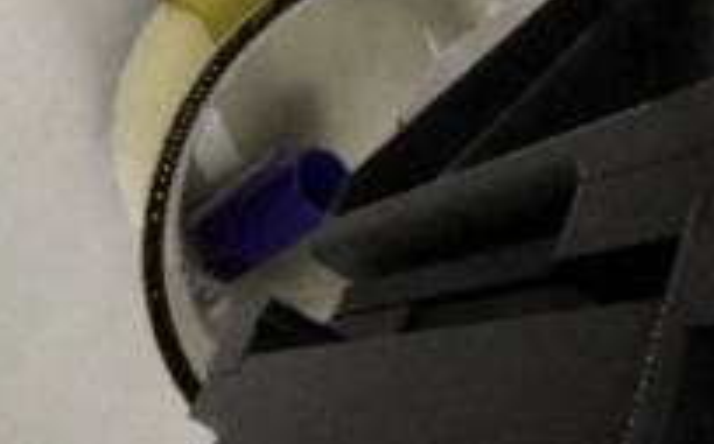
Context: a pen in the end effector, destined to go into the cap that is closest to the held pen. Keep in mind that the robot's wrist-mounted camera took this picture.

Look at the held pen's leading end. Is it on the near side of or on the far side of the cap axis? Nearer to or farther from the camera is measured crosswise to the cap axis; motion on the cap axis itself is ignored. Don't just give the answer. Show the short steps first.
Leading end at [400, 130], cap at [324, 182]
Gap along the axis ≈ 22.8 mm
Pushed straight in, it lands at [332, 176]
Its miss has a component of 9.9 px to the far side
Scale that way ≈ 3.62 px/mm
Offset = 9.9 / 3.62 = 2.7 mm
So: far side
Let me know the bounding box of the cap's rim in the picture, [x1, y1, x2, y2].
[298, 152, 350, 213]
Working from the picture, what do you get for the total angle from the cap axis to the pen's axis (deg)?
15°
